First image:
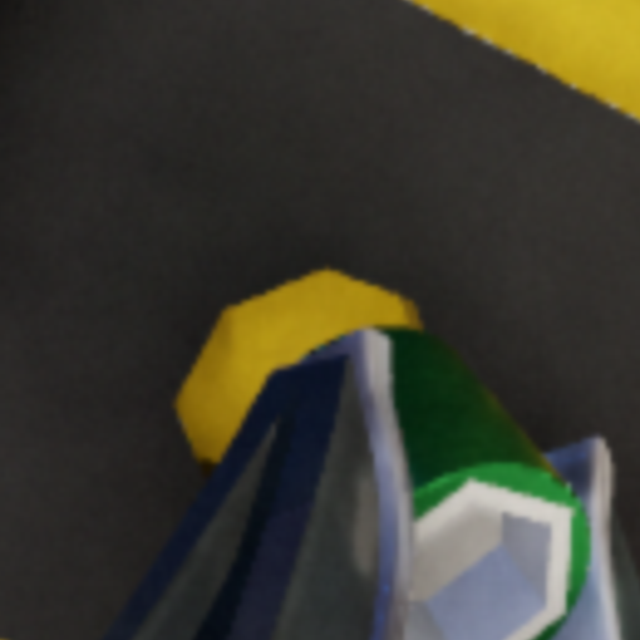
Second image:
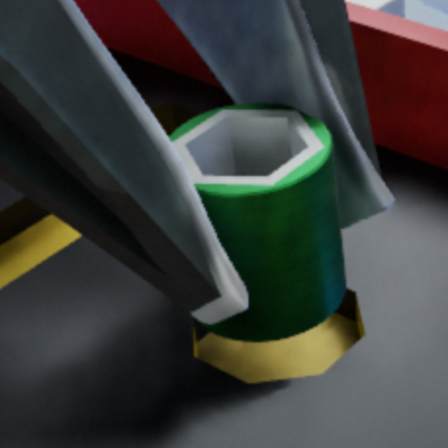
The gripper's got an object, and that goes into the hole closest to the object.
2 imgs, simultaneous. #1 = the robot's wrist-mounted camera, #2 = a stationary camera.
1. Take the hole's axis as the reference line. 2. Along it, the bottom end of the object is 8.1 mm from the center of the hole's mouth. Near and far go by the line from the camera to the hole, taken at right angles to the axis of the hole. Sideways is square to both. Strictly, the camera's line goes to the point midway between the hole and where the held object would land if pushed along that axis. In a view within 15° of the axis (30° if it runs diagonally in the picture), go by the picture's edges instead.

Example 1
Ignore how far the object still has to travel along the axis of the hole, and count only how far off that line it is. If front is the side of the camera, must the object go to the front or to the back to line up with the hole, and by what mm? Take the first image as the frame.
To the front, 1.5 mm.

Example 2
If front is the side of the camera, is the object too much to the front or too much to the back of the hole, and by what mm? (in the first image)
Too much to the back, 1.5 mm.

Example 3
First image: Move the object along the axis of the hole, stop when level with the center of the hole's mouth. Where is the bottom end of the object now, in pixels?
(340, 390)

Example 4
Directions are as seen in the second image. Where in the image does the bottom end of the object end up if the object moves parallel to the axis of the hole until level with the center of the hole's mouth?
(272, 335)

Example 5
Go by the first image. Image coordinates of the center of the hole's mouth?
(312, 393)

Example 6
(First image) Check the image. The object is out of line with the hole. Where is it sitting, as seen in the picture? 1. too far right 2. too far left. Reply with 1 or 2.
1

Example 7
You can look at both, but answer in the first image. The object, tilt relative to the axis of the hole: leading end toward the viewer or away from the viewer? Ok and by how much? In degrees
2 degrees toward

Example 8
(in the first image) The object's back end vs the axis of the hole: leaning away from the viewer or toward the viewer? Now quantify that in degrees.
2 degrees away

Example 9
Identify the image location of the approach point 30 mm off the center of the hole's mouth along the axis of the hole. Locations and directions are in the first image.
(420, 574)

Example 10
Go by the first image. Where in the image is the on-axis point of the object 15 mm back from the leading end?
(425, 523)

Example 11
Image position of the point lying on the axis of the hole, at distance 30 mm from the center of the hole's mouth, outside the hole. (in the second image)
(259, 146)

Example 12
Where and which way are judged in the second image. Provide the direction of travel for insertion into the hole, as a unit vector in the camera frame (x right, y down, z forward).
[0.01, 0.81, 0.59]

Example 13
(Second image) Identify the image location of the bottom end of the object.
(267, 291)

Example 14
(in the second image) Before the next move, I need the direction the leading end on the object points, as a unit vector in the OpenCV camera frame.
[0.03, 0.80, 0.60]

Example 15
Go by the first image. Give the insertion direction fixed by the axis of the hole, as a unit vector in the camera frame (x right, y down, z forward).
[-0.44, -0.33, 0.83]

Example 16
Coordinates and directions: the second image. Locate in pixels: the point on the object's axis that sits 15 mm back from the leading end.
(254, 203)

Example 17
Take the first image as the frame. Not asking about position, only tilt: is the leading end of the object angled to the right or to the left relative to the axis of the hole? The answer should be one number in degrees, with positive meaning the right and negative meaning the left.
0

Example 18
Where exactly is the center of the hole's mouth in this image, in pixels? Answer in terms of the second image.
(277, 322)

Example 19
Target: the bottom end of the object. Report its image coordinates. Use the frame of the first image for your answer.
(366, 431)

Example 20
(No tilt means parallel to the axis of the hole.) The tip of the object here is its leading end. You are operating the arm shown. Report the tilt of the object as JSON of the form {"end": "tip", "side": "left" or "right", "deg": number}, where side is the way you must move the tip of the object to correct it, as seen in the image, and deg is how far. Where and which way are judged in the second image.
{"end": "tip", "side": "left", "deg": 2}

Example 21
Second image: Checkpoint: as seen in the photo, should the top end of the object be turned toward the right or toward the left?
right
